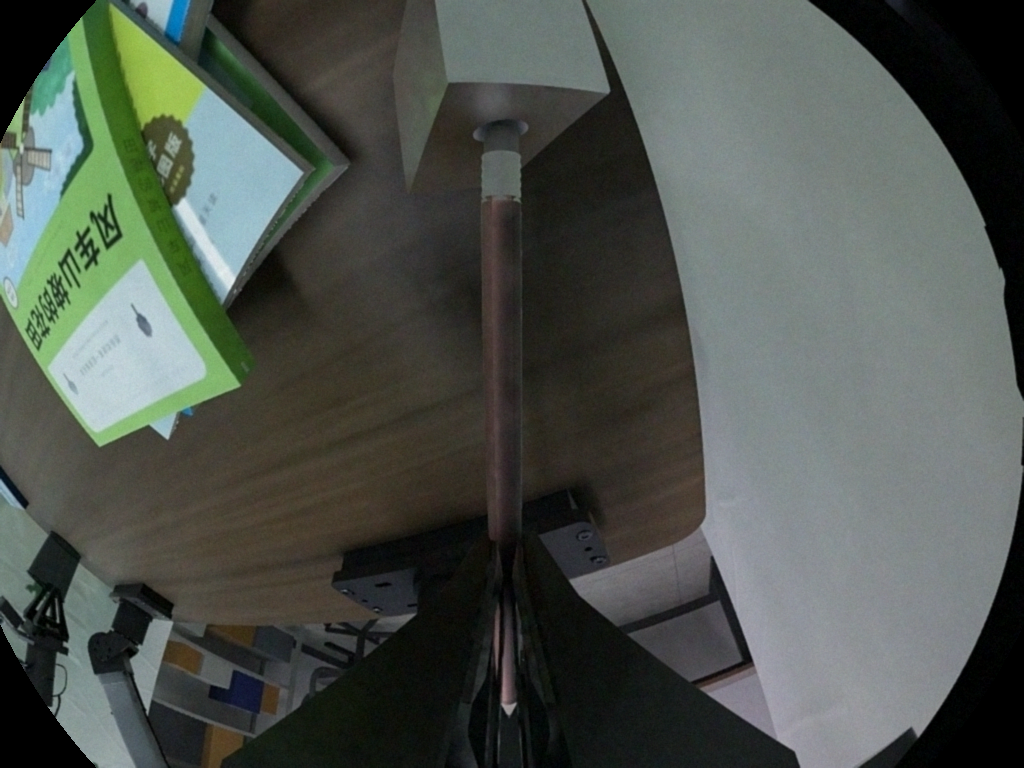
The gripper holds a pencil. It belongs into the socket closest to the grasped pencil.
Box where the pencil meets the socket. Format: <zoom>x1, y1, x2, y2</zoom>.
<zoom>370, 40, 580, 250</zoom>
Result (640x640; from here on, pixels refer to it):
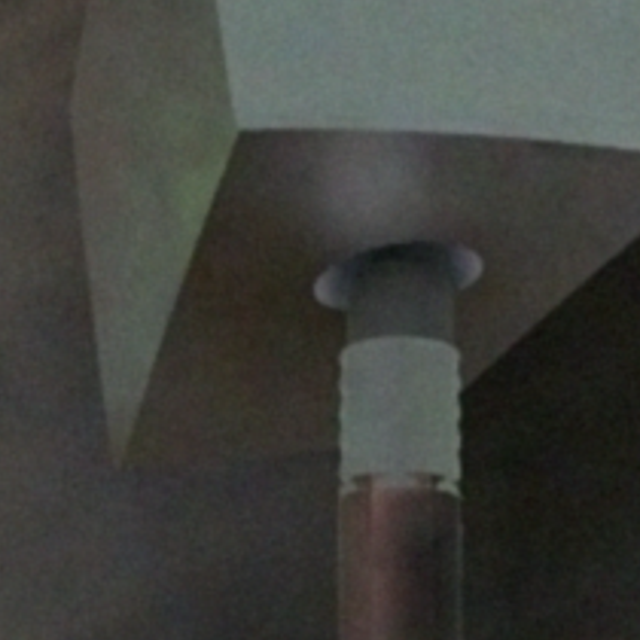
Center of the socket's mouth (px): (398, 278)
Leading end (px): (399, 275)
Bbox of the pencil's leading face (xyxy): [346, 254, 452, 293]
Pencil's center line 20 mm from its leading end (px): (400, 559)
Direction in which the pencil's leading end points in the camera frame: [-0.01, -0.97, -0.24]
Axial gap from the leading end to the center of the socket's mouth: 0.7 mm

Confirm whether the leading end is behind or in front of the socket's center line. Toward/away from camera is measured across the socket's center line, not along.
In front

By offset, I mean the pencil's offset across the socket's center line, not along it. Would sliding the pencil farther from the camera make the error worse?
No

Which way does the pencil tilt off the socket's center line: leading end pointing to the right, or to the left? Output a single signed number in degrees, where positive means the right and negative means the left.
9

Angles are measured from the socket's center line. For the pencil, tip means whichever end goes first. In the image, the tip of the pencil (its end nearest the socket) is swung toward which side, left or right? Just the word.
right
